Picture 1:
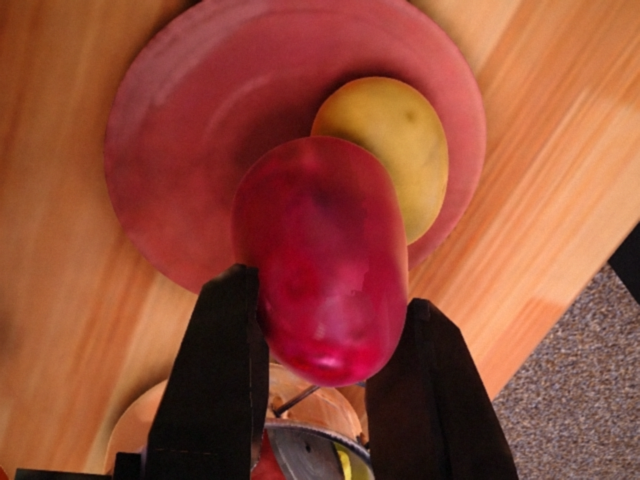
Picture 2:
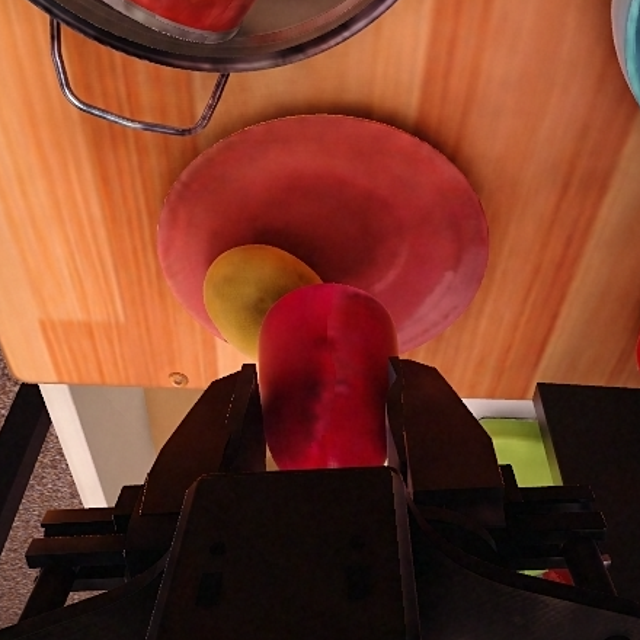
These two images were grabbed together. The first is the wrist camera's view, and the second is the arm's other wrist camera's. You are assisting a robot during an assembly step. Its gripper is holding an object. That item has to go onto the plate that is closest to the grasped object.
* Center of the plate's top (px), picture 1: [299, 166]
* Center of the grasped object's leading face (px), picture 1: [310, 213]
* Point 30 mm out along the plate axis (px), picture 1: [315, 235]
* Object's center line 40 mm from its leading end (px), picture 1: [332, 344]
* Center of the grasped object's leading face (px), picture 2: [331, 336]
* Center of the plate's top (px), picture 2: [324, 255]
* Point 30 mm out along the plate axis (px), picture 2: [321, 331]
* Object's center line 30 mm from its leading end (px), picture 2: [331, 429]
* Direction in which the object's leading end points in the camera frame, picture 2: [-0.03, -0.63, 0.77]
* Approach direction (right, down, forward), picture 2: [-0.01, -0.65, 0.76]
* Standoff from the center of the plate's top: 28 mm
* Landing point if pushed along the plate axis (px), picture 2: [333, 266]
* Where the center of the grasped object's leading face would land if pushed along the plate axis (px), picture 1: [295, 150]
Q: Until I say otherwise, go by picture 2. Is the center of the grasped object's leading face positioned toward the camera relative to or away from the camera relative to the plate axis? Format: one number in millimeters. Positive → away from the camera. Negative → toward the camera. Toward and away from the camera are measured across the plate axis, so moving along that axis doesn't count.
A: 4
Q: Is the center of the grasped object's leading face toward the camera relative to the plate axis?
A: No
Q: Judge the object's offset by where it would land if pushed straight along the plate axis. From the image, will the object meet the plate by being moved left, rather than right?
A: Yes
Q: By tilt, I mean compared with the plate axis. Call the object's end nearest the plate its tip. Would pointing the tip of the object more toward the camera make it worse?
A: No
